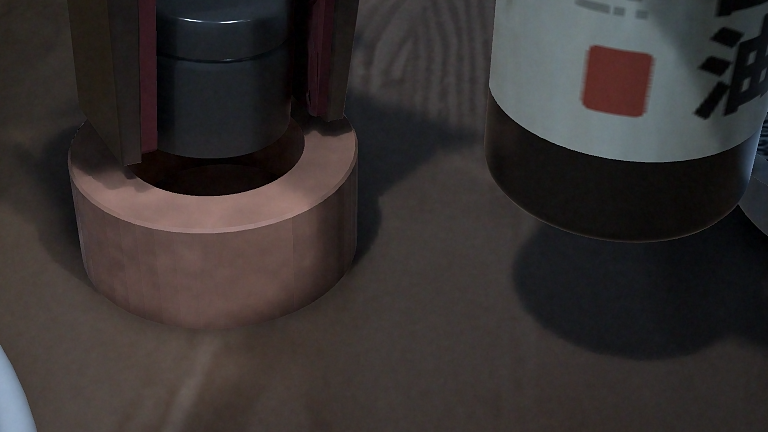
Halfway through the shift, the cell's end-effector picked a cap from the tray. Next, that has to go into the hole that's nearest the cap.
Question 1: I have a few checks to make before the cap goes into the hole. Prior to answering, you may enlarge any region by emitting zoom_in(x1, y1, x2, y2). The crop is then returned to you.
zoom_in(10, 0, 390, 380)
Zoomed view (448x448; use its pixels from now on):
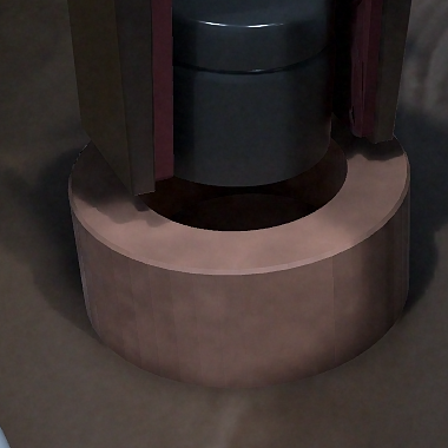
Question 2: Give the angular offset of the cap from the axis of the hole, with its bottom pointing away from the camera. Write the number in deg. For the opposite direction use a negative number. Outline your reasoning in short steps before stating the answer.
If it were straight, the cap would be seen about 58° from end-on
It's seen about 59° from end-on
Its top leans 59 - 58 = 1° farther from the camera, so its bottom points closer to the camera
So: -1
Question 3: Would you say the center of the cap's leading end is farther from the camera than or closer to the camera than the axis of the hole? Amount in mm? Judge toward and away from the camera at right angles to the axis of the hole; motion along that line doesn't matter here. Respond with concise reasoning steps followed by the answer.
Bottom at (231,133), hole at (240,169)
Gap along the axis ≈ 4.2 mm
Pushed straight in, it lands at (233,155)
Its miss has a component of 14.2 px farther from the camera
Scale that way ≈ 3.42 px/mm
Offset = 14.2 / 3.42 = 4.2 mm
So: farther, 4.2 mm
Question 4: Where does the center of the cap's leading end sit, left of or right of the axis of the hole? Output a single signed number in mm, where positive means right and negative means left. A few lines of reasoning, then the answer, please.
Bottom at (231,133), hole at (240,169)
Gap along the axis ≈ 4.2 mm
Pushed straight in, it lands at (233,155)
Its miss has a component of 6.3 px left
Scale that way ≈ 6.32 px/mm
Offset = 6.3 / 6.32 = 1.0 mm
So: -1.0
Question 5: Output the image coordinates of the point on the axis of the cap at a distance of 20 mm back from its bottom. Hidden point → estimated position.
(234,19)
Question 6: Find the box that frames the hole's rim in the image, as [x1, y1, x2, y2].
[133, 113, 347, 231]
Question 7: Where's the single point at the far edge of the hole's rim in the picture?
(236,114)
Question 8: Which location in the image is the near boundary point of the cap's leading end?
(235,186)
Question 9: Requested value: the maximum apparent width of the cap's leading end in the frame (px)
198 px
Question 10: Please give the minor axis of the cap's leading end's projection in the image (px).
101 px
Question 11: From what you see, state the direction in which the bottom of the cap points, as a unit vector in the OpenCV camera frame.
[-0.10, 0.81, 0.57]
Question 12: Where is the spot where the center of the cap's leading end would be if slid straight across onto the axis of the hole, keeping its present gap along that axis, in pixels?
(239,146)
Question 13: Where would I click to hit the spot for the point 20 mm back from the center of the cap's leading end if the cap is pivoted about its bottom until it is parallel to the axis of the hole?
(223,20)
